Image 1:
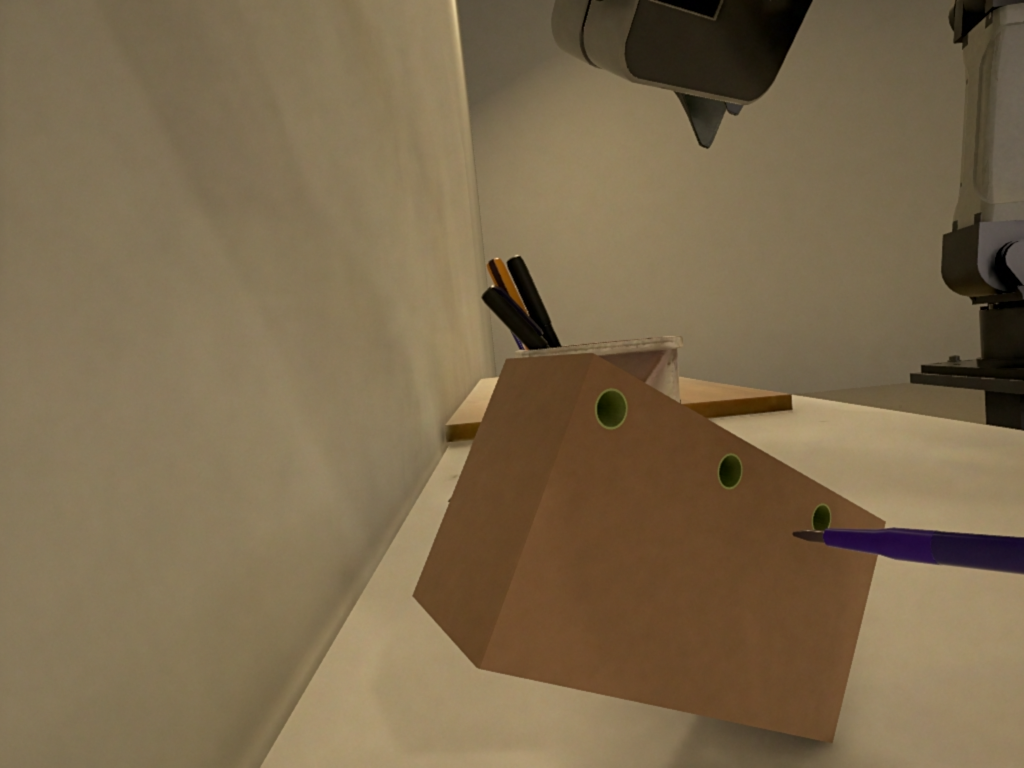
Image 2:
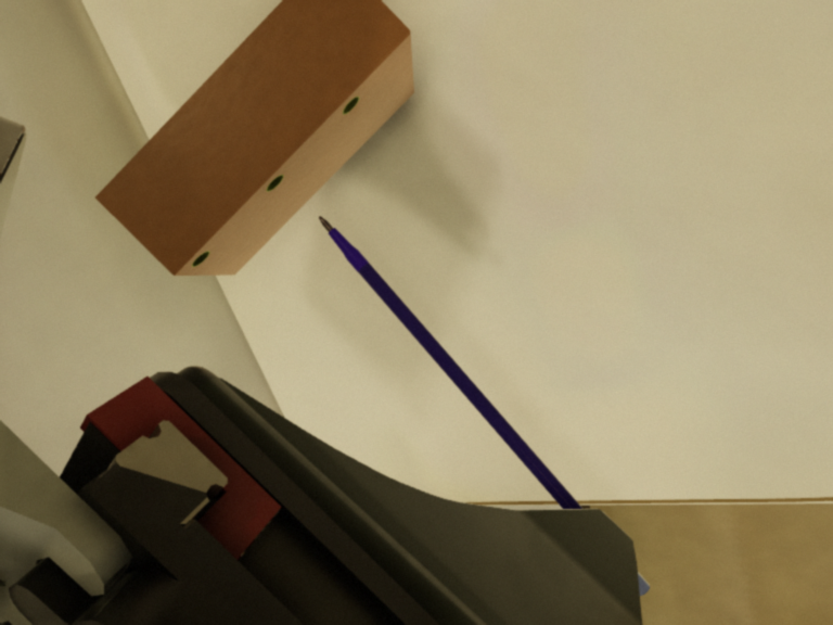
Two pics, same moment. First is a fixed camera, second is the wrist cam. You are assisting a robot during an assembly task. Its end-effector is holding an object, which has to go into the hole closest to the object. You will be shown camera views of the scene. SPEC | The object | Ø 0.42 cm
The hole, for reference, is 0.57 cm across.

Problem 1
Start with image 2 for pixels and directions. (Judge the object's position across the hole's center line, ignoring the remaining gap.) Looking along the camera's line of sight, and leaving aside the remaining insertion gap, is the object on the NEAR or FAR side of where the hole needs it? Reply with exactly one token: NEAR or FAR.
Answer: FAR
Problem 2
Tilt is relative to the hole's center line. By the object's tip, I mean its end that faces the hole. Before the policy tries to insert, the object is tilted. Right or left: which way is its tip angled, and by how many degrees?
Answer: Right, 4 degrees
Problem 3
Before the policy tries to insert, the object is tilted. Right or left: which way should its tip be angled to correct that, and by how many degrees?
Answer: Left, 4 degrees
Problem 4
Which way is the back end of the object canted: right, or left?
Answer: It's canted left.
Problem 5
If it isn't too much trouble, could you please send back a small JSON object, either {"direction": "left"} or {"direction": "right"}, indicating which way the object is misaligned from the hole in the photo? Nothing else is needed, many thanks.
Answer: {"direction": "right"}
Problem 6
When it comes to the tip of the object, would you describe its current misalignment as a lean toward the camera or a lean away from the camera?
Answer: Away
